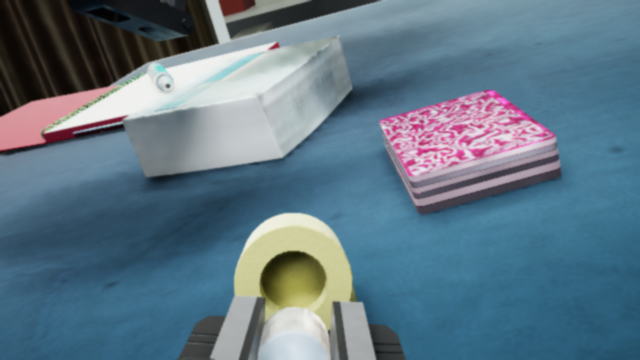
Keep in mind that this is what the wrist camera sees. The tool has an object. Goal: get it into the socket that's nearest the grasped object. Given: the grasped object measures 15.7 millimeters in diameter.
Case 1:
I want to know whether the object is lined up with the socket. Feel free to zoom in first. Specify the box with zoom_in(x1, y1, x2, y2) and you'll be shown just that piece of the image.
zoom_in(170, 160, 370, 360)
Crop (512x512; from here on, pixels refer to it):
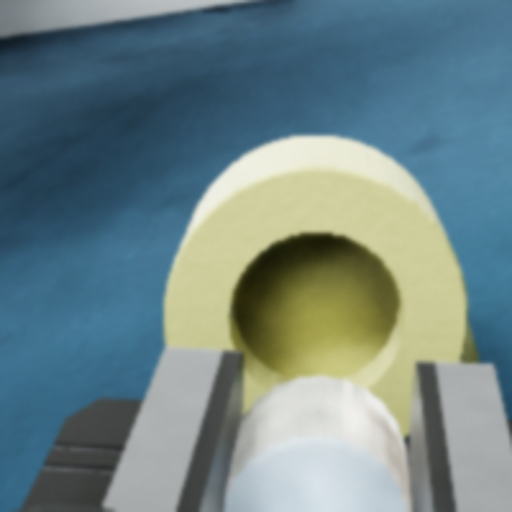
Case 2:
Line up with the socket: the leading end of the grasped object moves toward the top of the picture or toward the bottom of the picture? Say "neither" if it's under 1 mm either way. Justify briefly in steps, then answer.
Leading end at (317, 460), socket at (316, 319)
Gap along the axis ≈ 34.0 mm
Pushed straight in, it lands at (316, 368)
Its miss has a component of 49.7 px toward the bottom of the picture
Scale that way ≈ 9.15 px/mm
Offset = 49.7 / 9.15 = 5.4 mm
Answer: up
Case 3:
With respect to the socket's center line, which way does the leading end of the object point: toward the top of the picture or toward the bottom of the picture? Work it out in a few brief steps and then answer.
Leading end at (317, 460)
10 mm back along its center line: (316, 500)
If it were straight, that would be at (318, 495)
The difference has a component of 5.0 px toward the bottom of the picture
At about 11.74 px/mm, that's 5.0 / 11.74 = 0.4 mm
Its rear end leans asin(0.4 / 10) = 2° that way, so its leading end points toward the top of the picture
Answer: up
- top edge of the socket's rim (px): (316, 232)
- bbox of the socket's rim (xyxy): [228, 232, 404, 405]
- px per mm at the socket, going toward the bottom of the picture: 9.2
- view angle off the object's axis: 19°
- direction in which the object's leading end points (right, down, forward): [-0.02, -0.11, 0.99]
